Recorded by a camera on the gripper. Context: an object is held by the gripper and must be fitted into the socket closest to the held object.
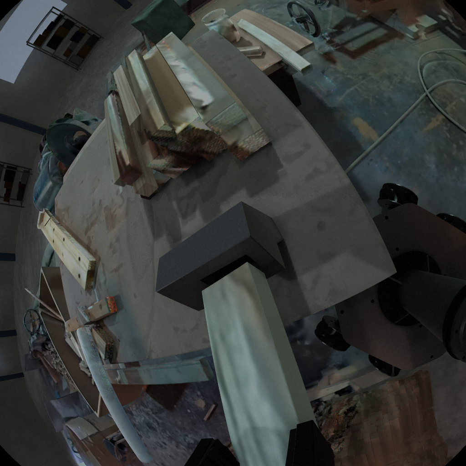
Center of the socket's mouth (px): (231, 274)
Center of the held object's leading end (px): (232, 282)
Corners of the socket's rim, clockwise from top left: (199, 280), (246, 254), (263, 268), (219, 291)
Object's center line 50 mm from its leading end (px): (252, 356)
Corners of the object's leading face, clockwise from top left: (201, 290), (247, 261), (264, 273), (221, 299)
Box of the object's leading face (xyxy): [201, 261, 264, 299]
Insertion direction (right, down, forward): [-0.12, -0.69, 0.71]
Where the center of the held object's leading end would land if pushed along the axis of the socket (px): (231, 274)

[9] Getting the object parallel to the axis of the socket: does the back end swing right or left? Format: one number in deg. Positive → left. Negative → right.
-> 5

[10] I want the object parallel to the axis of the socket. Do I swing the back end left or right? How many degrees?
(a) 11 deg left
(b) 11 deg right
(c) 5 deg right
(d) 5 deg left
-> d

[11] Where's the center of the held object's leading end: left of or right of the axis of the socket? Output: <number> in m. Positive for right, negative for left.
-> 0.0003

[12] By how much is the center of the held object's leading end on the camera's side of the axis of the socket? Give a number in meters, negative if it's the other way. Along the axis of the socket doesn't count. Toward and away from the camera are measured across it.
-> 0.0001

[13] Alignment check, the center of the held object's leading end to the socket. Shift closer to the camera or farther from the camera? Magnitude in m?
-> Farther, 0.0001 m

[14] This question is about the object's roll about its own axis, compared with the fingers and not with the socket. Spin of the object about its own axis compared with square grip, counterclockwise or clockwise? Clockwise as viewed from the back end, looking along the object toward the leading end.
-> Counterclockwise

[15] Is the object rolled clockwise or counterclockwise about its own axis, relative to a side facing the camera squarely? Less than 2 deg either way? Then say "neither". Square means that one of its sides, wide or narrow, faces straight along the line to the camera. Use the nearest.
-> Counterclockwise
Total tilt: 5 deg
